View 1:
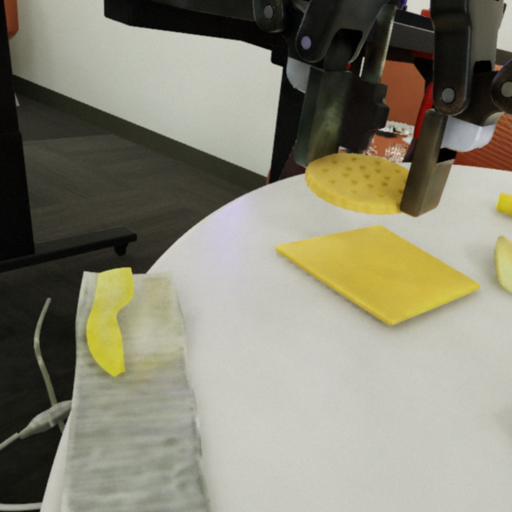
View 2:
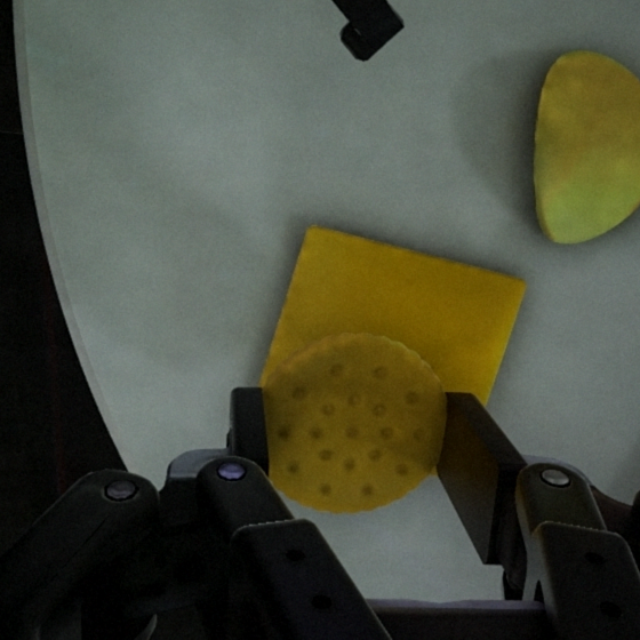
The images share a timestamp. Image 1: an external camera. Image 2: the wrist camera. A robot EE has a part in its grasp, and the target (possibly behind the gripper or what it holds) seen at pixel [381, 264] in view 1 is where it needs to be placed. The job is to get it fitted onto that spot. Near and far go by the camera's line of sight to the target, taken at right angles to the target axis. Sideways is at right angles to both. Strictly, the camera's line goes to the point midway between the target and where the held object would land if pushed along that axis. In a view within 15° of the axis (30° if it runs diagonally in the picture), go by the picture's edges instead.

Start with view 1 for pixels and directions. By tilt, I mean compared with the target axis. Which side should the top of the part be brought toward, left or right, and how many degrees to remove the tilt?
Right, 2°
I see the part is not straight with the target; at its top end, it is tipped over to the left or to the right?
It is tipped to the left.
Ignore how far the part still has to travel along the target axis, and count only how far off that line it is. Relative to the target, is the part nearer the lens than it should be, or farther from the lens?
Farther
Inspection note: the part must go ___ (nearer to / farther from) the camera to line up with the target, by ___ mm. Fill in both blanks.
Nearer to, 1.6 mm
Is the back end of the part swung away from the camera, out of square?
No
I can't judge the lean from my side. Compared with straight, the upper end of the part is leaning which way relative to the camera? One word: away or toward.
toward
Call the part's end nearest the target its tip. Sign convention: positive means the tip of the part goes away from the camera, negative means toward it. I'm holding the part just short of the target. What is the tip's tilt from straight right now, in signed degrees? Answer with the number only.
7
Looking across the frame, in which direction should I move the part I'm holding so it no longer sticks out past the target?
To the right.
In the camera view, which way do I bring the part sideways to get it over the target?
To the right
